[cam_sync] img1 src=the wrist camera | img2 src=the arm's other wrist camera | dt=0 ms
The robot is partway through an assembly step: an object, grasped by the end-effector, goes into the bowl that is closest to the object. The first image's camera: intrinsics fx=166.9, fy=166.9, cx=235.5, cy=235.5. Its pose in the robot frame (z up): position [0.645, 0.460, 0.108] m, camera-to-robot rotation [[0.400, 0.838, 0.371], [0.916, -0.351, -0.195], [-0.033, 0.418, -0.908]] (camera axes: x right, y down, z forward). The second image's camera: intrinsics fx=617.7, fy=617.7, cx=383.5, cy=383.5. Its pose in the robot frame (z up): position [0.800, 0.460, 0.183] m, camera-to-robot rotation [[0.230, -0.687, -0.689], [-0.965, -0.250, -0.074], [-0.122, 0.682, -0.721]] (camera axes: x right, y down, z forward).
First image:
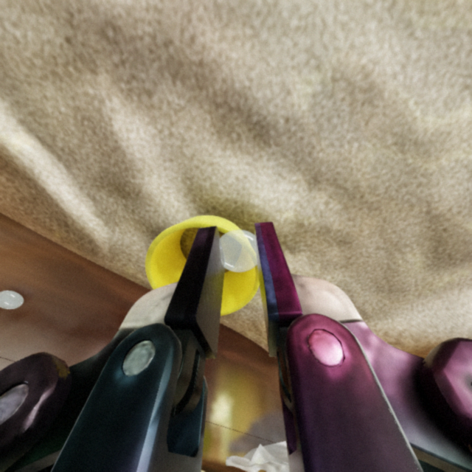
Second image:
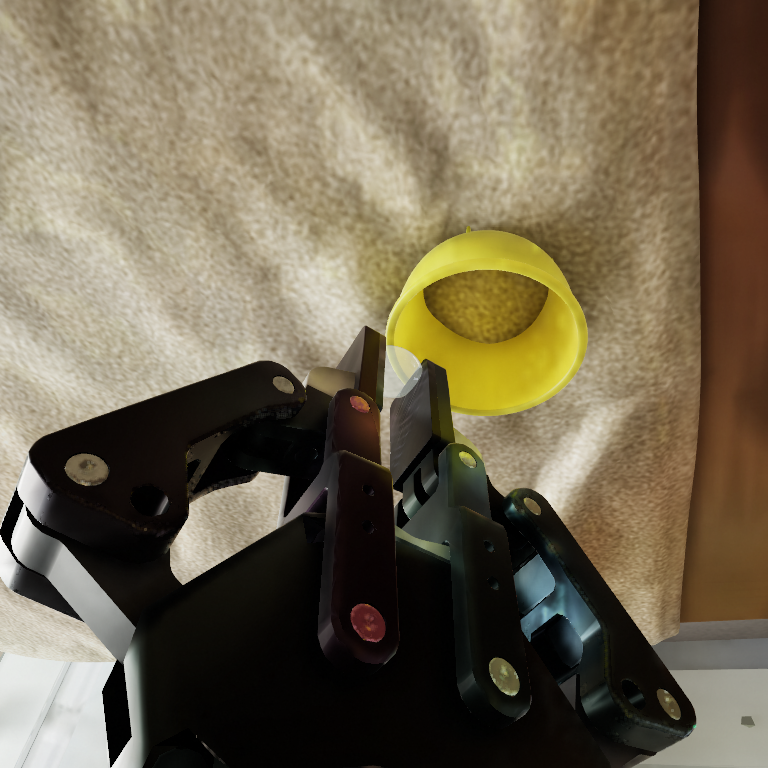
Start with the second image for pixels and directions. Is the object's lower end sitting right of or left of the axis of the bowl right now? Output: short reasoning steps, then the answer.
Leading end at [392, 365], bowl at [483, 348]
Gap along the axis ≈ 5.2 mm
Pushed straight in, it lands at [393, 354]
Its miss has a component of 89.0 px left
Scale that way ≈ 3.32 px/mm
Offset = 89.0 / 3.32 = 26.8 mm
=> Left
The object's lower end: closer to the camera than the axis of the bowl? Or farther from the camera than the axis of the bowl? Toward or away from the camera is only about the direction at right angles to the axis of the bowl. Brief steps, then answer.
The second image: leading end at [392, 365], bowl at [483, 348]
The first image: leading end at [238, 247], bowl at [202, 276]
Let g be the gap along the axis, d the offset away from the second image's camera, and s the offset to the right in the second image
s ≈ -26.8 mm
In the second image it looks 5.1 mm out along the axis: 0.64 g + 0.76 d + 0.09 s = 5.1
In the first image it looks -15.8 mm out along the axis: 0.65 g - 0.43 d + 0.63 s = -15.8
Solving: g = 5.3 mm, d = 5.4 mm
=> Farther
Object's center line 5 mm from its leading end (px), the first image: [238, 253]
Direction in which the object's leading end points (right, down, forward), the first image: [0.02, -0.43, 0.90]
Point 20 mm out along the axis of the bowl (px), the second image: [483, 394]
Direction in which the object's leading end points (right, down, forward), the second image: [0.12, -0.67, 0.73]
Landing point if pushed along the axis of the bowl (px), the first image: [238, 242]
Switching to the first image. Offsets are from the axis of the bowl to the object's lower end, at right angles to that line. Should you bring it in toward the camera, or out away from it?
Out away from it
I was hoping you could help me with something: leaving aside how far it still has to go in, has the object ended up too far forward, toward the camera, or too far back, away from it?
forward
